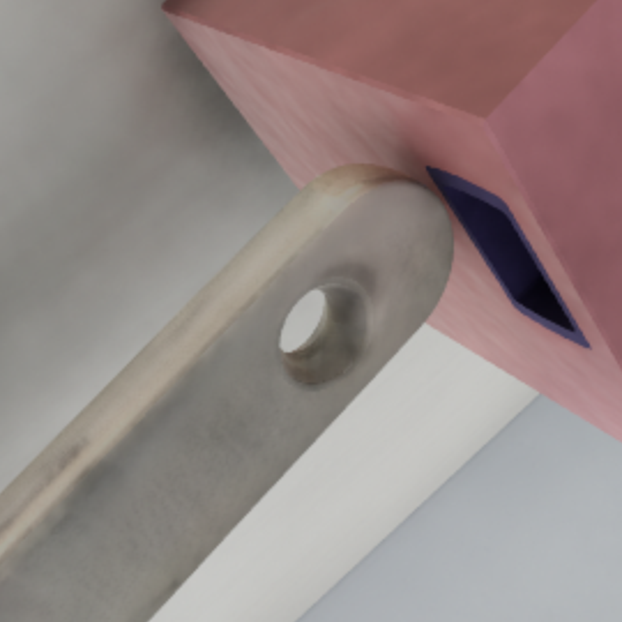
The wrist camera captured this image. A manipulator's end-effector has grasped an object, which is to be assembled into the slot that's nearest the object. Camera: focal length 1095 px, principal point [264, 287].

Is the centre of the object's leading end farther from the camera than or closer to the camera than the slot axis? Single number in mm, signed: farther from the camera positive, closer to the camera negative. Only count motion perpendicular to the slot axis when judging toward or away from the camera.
1
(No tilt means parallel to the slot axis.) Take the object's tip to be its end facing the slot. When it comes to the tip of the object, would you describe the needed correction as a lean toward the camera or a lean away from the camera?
Toward
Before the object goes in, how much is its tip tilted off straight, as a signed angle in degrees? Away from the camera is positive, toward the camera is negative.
+4°
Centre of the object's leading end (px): [425, 194]
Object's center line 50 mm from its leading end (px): [156, 475]
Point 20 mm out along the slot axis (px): [407, 373]
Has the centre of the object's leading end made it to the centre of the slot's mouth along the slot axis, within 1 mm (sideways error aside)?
Yes
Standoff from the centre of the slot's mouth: 1 mm
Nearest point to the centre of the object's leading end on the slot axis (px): [506, 264]
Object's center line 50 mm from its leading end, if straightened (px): [159, 477]
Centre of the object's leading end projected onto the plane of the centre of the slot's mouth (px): [429, 190]
